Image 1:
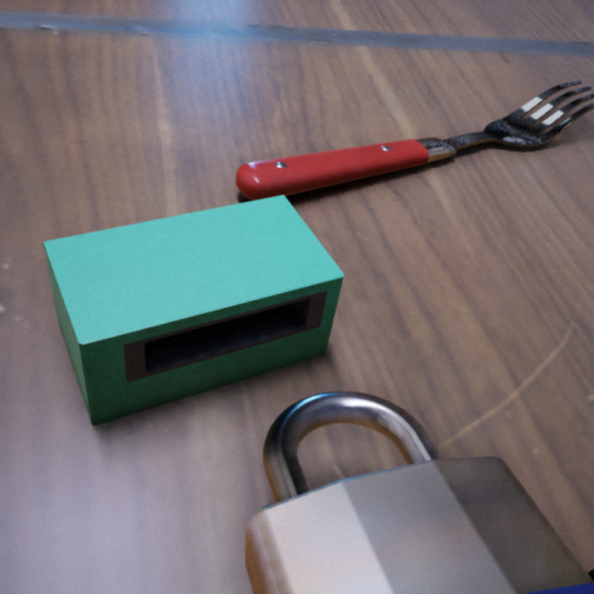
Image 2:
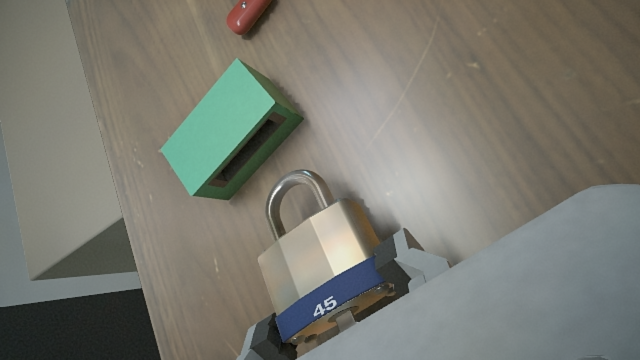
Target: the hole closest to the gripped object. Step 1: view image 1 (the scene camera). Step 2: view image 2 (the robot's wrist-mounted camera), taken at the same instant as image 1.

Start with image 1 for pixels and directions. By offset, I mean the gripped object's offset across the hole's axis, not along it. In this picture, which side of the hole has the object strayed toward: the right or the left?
It has strayed toward the right.

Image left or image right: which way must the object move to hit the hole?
Image left

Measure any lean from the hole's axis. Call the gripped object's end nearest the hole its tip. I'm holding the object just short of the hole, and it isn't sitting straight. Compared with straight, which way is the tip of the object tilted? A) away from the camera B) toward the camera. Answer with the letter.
A

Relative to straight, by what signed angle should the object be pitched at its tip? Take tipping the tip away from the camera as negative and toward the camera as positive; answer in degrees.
+14°

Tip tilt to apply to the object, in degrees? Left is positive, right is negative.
+4°

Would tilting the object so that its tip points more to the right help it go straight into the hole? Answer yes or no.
no

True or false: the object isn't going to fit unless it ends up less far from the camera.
False

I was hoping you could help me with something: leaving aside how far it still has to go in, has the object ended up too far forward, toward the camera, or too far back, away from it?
forward

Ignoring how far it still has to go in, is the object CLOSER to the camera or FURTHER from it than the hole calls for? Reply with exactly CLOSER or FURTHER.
CLOSER
